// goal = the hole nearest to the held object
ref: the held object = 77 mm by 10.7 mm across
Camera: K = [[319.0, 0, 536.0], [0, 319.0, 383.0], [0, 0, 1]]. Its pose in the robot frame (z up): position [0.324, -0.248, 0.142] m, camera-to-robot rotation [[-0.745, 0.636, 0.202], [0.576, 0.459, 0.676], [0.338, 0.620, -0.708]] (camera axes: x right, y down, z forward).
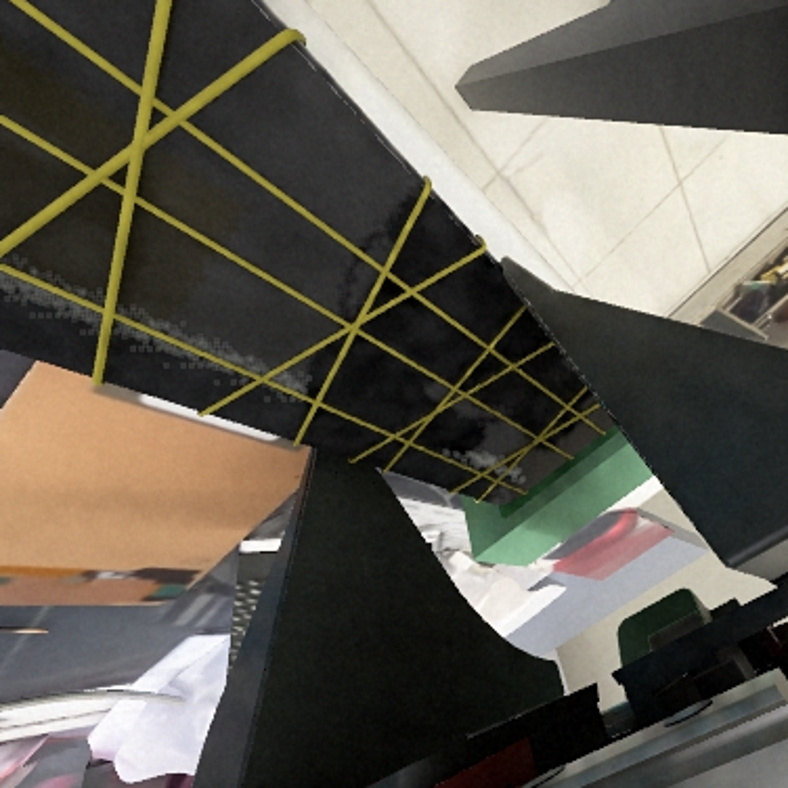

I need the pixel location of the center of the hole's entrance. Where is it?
[557, 466]
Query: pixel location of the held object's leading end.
[563, 456]
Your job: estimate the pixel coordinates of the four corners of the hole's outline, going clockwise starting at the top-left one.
[497, 500], [614, 408], [627, 425], [502, 521]
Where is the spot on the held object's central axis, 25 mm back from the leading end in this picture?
[531, 437]
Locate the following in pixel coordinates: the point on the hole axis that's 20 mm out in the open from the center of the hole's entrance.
[533, 453]
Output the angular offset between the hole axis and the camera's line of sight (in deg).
36°
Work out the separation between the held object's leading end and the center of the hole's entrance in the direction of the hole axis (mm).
8 mm
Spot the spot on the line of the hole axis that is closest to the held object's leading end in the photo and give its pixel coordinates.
[548, 461]
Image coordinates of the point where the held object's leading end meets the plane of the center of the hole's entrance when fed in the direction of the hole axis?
[571, 461]
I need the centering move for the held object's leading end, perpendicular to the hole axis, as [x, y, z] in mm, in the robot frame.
[7.6, 0.0, -2.7]
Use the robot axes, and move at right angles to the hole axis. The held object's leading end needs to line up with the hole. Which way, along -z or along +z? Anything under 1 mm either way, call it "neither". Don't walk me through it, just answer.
-z
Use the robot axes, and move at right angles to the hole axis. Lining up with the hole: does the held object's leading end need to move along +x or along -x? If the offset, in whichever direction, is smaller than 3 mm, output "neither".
+x
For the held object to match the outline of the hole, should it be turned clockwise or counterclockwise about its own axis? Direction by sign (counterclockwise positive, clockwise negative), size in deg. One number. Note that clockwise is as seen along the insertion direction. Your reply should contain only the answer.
1
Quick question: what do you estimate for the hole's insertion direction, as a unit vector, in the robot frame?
[0.00, 1.00, 0.00]
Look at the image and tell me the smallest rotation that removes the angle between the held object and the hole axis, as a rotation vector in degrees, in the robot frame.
[0, 0, 0]
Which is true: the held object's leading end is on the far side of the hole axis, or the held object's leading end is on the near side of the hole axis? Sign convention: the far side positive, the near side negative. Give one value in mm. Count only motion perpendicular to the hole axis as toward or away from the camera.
-6
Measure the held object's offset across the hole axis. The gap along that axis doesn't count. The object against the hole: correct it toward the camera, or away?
away
